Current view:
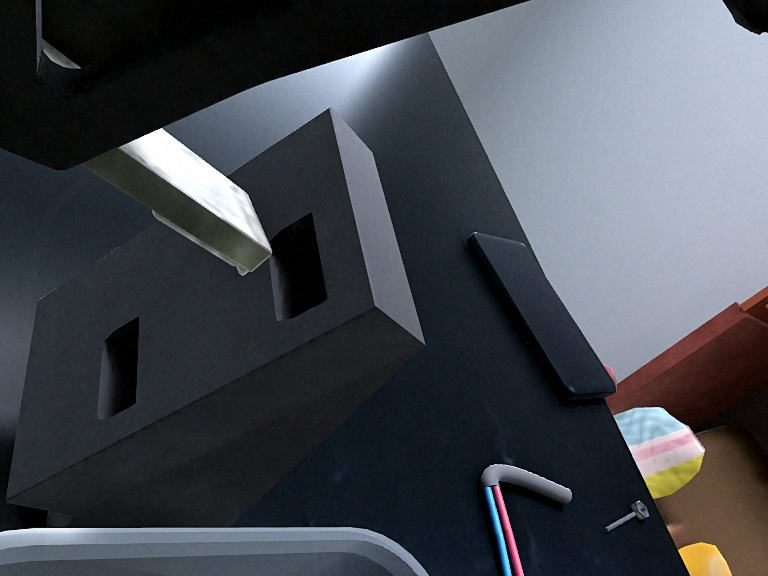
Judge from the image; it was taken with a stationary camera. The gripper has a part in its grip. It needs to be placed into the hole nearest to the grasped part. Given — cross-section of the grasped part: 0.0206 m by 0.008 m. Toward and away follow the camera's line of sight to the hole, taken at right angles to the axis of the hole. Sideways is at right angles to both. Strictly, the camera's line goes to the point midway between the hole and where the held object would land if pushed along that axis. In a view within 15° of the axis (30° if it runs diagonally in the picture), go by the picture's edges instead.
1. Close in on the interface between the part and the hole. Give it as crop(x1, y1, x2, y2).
crop(60, 10, 470, 420)
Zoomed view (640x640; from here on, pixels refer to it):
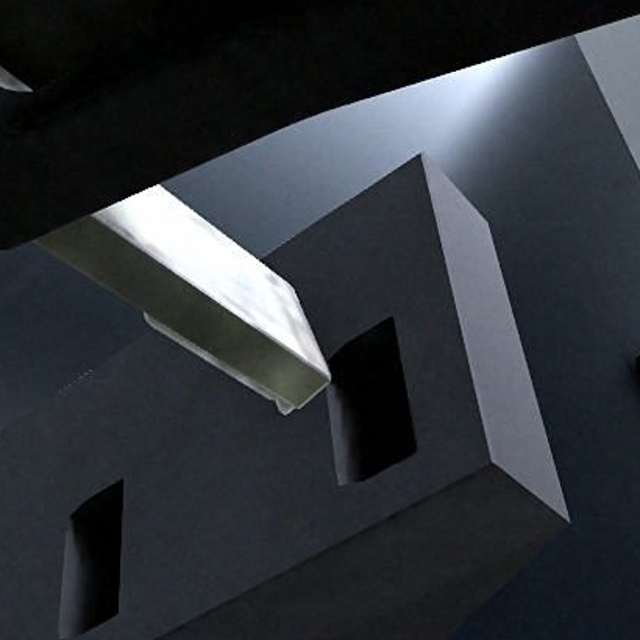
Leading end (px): [290, 350]
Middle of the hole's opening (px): [366, 401]
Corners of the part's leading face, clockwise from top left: [251, 323], [292, 285], [334, 382], [288, 422]
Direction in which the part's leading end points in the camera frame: [0.53, 0.41, 0.74]
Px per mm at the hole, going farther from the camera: 4.4
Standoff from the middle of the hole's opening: 20.7 mm
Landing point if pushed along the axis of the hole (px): [387, 422]
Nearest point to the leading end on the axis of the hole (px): [270, 329]
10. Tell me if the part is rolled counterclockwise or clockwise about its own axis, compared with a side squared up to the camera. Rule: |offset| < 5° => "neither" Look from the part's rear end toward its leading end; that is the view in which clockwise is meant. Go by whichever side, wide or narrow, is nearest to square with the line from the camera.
Clockwise
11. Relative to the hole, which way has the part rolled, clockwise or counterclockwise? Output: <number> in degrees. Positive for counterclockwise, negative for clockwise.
13
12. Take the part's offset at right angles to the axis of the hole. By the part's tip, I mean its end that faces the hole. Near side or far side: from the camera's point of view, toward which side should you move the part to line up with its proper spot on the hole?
Far side
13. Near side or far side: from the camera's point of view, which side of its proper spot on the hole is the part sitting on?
Near side
